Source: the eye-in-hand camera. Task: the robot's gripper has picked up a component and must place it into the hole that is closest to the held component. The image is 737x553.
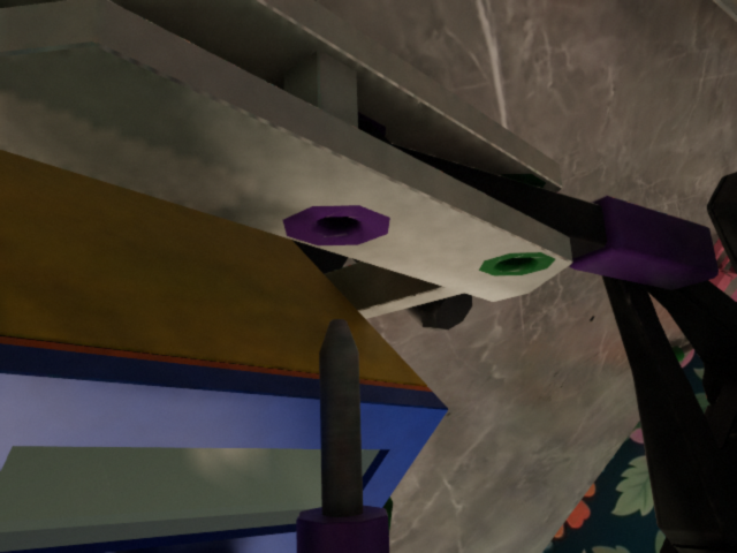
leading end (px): [338, 319]
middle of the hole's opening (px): [337, 227]
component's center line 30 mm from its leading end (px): [342, 526]
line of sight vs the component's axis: 84°
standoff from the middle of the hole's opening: 16.0 mm
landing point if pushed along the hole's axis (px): [336, 222]

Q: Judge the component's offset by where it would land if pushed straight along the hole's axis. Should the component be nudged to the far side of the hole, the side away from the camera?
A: Yes

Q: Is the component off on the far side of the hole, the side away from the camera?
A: No

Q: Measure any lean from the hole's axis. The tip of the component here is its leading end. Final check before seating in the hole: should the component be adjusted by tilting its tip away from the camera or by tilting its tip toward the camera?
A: It should be adjusted by tilting its tip 8° away from the camera.
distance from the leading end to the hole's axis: 1.8 mm
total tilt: 8°
